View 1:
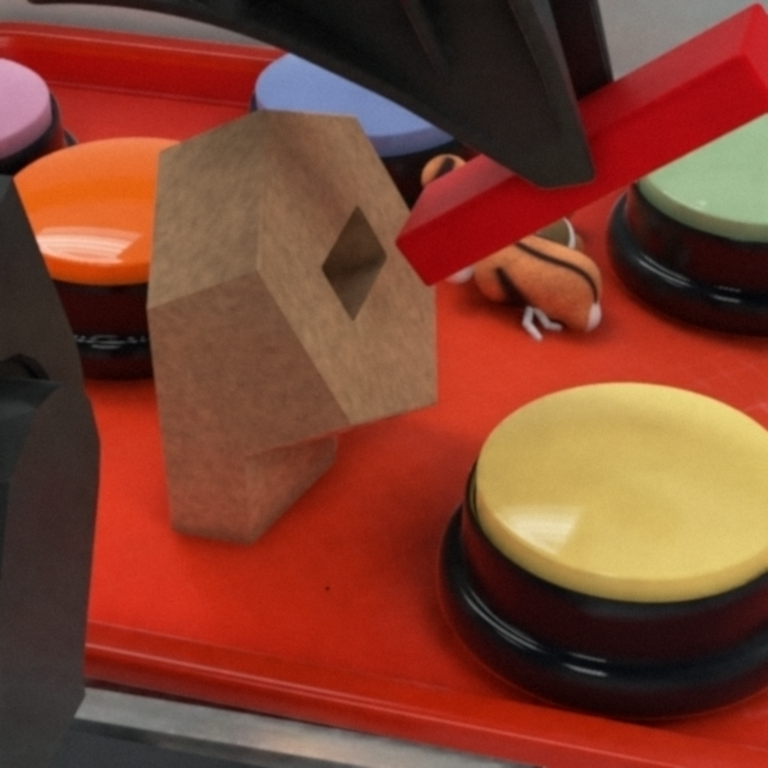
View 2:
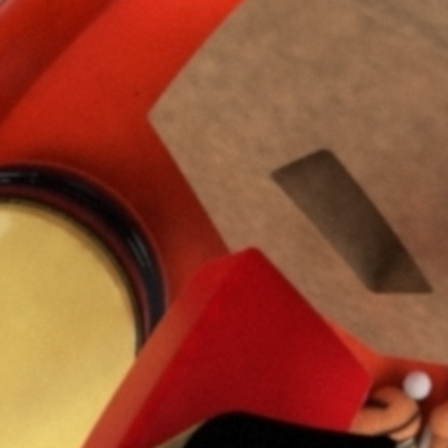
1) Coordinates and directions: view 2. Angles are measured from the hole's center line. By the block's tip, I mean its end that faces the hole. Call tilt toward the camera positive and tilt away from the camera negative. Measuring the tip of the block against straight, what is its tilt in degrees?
-8°
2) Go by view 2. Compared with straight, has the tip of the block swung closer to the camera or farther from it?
farther
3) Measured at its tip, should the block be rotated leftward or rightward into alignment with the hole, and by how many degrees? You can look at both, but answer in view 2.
Rightward, 4°
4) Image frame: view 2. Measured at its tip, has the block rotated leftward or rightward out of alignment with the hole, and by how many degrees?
Leftward, 4°
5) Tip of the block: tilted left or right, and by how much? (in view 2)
Left by 4°
